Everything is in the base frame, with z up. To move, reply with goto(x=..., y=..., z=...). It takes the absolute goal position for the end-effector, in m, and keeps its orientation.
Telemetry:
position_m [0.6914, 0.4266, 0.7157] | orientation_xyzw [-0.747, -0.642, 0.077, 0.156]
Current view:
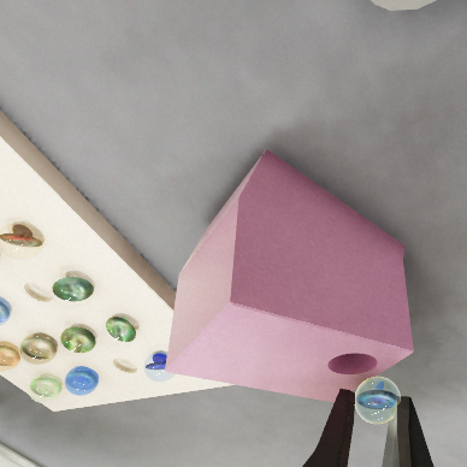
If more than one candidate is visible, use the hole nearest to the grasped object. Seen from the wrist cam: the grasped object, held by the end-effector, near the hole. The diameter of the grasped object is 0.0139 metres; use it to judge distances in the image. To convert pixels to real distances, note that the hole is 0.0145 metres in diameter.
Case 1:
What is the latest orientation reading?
[-0.747, -0.642, 0.077, 0.156]
